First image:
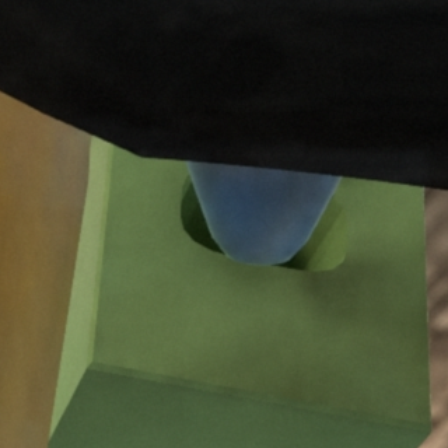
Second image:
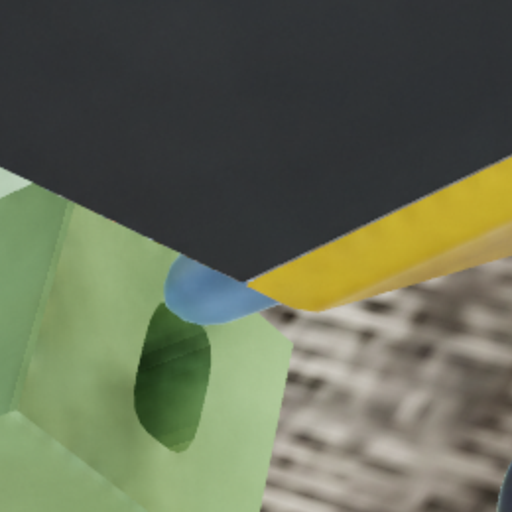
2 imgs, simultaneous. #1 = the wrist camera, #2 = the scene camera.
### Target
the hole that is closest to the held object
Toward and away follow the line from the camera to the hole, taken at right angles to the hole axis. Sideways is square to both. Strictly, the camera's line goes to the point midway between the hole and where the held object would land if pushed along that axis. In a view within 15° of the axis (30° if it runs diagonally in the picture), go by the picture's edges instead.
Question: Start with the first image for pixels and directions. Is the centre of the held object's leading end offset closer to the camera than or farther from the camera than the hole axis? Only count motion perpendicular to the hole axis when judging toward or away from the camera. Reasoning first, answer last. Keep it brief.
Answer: The first image: leading end at (257,251), hole at (264,218)
The second image: leading end at (169,304), hole at (173,375)
Let g be the gap along the axis, d the offset away from the first image's camera, and s the offset to the right in the first image
s ≈ 0.8 mm
In the first image it looks -2.4 mm out along the axis: 0.6 g + 0.8 d = -2.4
In the second image it looks -5.7 mm across the axis (down is positive): 0.94 d + 0.33 s = -5.7
Solving: g = 4.5 mm, d = -6.3 mm
Answer: closer
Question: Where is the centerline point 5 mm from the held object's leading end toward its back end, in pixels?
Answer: (260,212)
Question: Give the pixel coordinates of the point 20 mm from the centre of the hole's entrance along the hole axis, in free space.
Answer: (351,73)
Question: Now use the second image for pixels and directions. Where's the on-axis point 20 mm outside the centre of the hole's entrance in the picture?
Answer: (356,309)
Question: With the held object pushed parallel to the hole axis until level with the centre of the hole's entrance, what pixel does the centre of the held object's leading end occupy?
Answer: (130,319)
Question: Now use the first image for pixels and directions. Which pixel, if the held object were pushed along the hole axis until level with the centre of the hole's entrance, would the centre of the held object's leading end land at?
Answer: (239,281)
